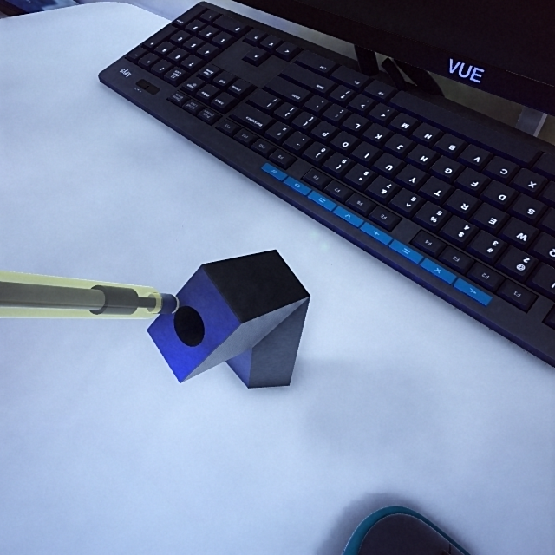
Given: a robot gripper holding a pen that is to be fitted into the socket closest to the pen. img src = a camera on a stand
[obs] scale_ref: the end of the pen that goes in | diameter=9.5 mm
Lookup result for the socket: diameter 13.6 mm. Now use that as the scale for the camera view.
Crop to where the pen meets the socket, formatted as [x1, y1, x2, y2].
[70, 210, 220, 360]
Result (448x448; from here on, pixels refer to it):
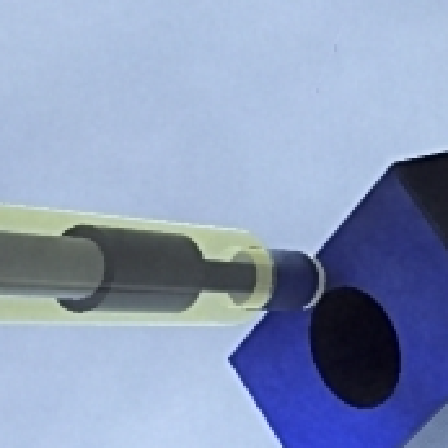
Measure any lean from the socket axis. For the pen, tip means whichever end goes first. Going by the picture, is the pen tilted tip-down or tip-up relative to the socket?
tip-down
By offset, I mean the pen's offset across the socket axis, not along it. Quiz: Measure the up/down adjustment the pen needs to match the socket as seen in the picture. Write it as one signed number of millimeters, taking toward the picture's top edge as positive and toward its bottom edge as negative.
-8.5 mm
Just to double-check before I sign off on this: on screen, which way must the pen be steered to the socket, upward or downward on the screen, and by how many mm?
Downward, 8.5 mm
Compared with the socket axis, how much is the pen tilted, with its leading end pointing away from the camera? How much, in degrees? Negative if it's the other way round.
14
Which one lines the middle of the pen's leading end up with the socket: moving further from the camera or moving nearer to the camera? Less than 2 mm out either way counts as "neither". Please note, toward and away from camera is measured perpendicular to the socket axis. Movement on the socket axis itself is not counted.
neither
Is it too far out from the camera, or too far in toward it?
Too far out from the camera, 1.2 mm.
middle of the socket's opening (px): [353, 347]
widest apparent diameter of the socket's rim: 126 px
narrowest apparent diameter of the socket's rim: 87 px
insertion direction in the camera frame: [0.55, -0.16, 0.82]
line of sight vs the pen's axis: 36°
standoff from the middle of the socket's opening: 3.1 mm
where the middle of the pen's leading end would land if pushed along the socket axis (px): [322, 275]
